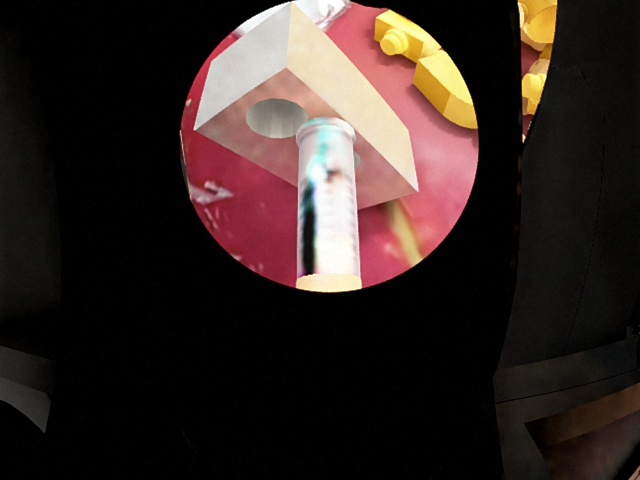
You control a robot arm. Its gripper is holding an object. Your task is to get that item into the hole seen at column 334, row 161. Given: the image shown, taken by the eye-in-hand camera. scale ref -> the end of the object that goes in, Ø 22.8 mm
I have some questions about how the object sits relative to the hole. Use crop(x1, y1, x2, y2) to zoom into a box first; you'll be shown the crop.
crop(170, 20, 510, 360)
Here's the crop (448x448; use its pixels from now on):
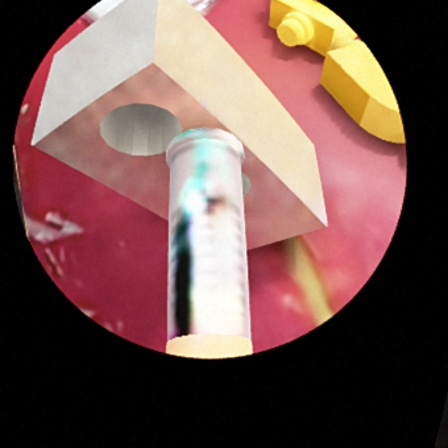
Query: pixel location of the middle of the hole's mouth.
[216, 186]
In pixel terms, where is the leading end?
[204, 150]
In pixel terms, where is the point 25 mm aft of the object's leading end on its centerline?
[206, 223]
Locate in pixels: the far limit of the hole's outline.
[216, 204]
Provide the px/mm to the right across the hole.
2.9
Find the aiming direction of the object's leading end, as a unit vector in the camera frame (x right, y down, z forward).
[-0.01, -0.94, 0.33]
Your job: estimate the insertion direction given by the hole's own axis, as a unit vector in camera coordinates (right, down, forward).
[-0.01, -0.94, 0.33]
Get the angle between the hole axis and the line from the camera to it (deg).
57
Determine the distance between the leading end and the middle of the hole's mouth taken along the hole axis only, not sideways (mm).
2.3
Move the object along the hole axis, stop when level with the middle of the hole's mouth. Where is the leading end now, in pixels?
[204, 144]
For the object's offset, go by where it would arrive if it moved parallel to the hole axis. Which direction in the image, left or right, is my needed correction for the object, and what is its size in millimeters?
Right, 3.3 mm
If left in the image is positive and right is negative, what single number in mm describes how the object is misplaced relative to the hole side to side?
+3.3 mm
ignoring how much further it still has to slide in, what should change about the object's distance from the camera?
make it farther
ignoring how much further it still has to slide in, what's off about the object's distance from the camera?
it's too close
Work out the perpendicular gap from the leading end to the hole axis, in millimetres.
24.3
